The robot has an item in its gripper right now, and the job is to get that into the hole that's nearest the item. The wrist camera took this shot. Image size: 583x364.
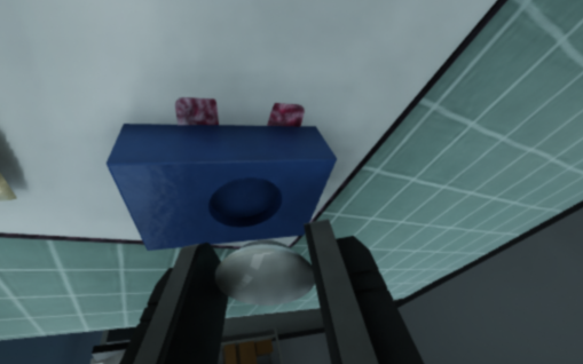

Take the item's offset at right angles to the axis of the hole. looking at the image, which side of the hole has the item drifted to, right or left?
right
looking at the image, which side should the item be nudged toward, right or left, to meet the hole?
left
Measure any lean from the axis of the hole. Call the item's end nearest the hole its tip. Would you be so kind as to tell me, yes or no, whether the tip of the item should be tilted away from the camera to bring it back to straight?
No
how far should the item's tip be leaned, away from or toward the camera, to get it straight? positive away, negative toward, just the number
-8.4°
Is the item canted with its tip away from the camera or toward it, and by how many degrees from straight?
Tip away from the camera, 8.4°
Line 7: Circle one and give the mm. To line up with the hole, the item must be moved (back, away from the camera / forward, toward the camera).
Back, away from the camera, 12.8 mm
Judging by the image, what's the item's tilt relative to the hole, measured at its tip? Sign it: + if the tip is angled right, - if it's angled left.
10.9°
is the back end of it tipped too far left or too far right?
left
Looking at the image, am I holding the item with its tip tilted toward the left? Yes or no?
No
